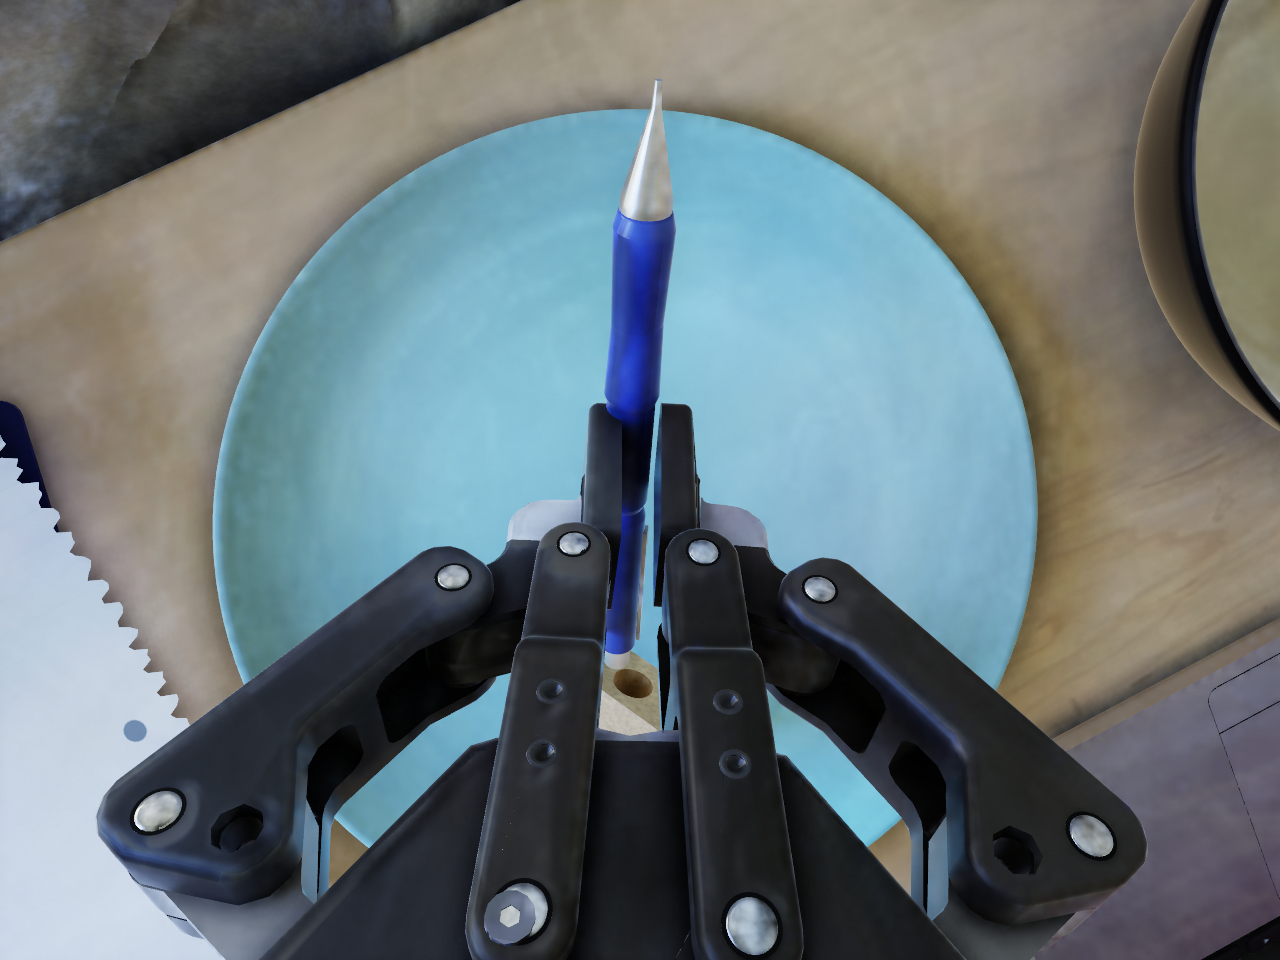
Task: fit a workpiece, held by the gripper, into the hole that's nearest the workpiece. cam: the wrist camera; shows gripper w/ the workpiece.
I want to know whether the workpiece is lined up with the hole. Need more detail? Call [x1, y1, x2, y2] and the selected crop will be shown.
[530, 550, 730, 750]
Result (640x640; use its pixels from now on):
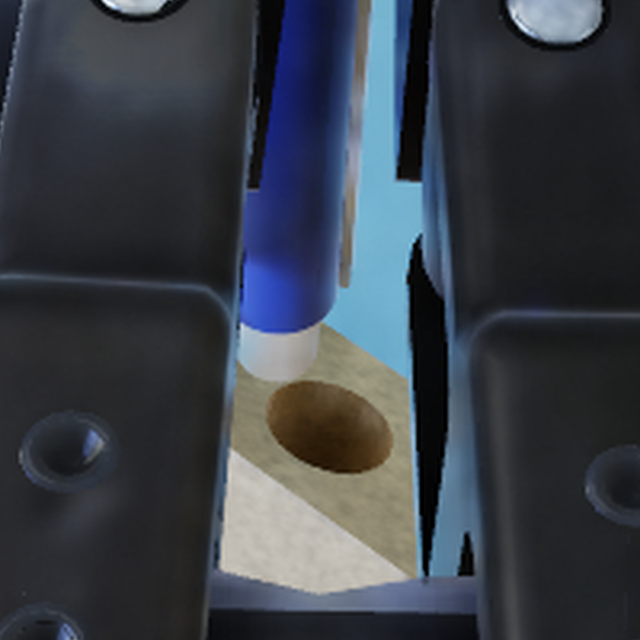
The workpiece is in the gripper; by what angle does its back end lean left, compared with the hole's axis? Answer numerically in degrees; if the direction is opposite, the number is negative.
9
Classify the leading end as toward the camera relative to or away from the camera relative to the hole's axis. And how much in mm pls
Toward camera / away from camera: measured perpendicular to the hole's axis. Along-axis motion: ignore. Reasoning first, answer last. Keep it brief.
Leading end at (276, 353), hole at (329, 426)
Gap along the axis ≈ 11.1 mm
Pushed straight in, it lands at (240, 453)
Its miss has a component of 56.8 px toward the camera
Scale that way ≈ 7.45 px/mm
Offset = 56.8 / 7.45 = 7.6 mm
Answer: 7.6 mm toward
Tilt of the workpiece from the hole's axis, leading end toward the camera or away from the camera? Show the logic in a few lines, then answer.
If it were straight, the workpiece would be seen about 53° from end-on
It's seen about 36° from end-on
Its back end leans 53 - 36 = 17° toward the camera, so its leading end points away from the camera
Answer: Away
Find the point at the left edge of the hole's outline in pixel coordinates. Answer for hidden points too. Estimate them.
(266, 402)
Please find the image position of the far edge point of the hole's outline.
(343, 387)
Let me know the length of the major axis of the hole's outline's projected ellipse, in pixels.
134
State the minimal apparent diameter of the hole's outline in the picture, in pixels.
85
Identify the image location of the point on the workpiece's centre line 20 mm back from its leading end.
(285, 199)
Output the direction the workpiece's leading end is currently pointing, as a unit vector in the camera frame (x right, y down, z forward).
[-0.06, 0.75, 0.66]
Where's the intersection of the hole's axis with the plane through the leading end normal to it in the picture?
(365, 329)
